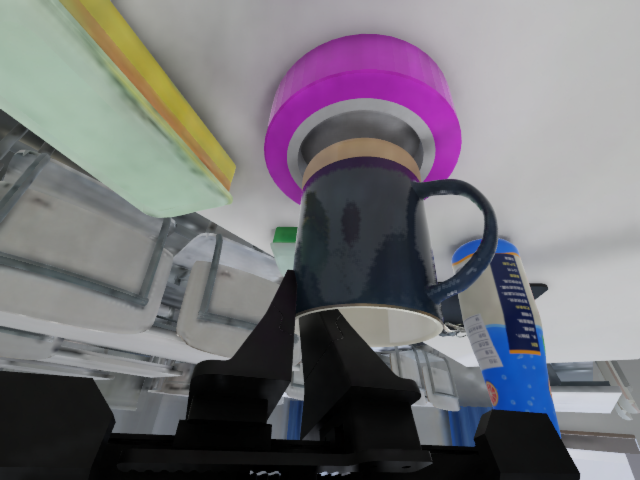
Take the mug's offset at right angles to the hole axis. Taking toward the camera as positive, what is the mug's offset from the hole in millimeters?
-9.0 mm

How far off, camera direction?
9.0 mm too far from the camera.

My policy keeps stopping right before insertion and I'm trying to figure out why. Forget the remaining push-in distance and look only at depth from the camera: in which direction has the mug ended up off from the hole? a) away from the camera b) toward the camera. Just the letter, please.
a
